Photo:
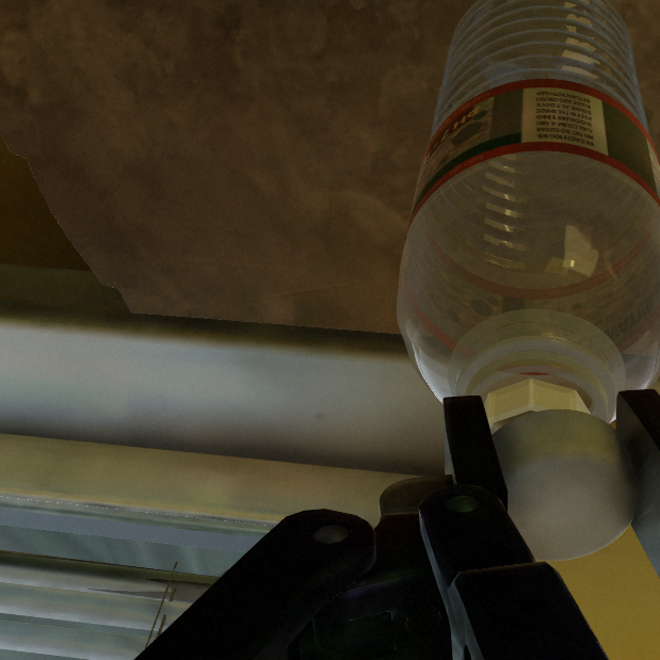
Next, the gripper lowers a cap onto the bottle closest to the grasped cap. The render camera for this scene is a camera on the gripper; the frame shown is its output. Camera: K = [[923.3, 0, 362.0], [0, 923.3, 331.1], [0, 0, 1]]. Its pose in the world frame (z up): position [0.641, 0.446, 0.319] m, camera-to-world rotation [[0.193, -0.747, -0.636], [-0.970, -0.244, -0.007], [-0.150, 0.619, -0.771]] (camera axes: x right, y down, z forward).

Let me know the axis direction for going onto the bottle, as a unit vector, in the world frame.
[0.00, 0.00, -1.00]

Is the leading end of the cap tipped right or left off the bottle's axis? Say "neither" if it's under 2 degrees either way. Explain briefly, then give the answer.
Leading end at (550, 468)
10 mm back along its center line: (560, 506)
If it were straight, that would be at (550, 510)
The difference has a component of 9.2 px right
At about 5.84 px/mm, that's 9.2 / 5.84 = 1.6 mm
Its back end leans asin(1.6 / 10) = 9° that way, so its leading end points left
So: Left

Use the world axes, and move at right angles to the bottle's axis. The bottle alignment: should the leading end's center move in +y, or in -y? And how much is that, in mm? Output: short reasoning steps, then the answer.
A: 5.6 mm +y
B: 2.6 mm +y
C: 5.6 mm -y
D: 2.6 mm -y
Move right ≈ -2.9 mm, along [0.31, -0.95, 0.00]
Move away from the camera ≈ 0.5 mm, along [-0.95, -0.31, 0.00]
y: -2.9 × -0.95 + 0.5 × -0.31 = 2.6 mm
So: B

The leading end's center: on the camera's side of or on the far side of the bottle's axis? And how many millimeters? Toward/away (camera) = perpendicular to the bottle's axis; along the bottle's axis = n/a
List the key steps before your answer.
Leading end at (550, 468), bottle at (534, 449)
Gap along the axis ≈ 5.5 mm
Pushed straight on, it lands at (550, 447)
Its miss has a component of 1.9 px towards the camera
Scale that way ≈ 3.75 px/mm
Offset = 1.9 / 3.75 = 0.5 mm
So: Camera's side, 0.5 mm

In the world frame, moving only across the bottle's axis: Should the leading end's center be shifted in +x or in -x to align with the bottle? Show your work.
Move right ≈ -2.9 mm, along [0.31, -0.95, 0.00]
Move away from the camera ≈ 0.5 mm, along [-0.95, -0.31, 0.00]
x: -2.9 × 0.31 + 0.5 × -0.95 = -1.4 mm
So: -x

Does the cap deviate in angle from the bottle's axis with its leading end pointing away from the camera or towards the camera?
Away

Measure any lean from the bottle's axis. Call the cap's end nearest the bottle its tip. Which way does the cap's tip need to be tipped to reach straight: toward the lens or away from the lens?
Toward the lens, by 5°.

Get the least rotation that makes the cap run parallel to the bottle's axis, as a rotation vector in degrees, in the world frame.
[-7, -8, 0]
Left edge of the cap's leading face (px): (473, 474)
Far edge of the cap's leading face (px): (551, 524)
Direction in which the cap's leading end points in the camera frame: [0.00, -0.54, 0.84]
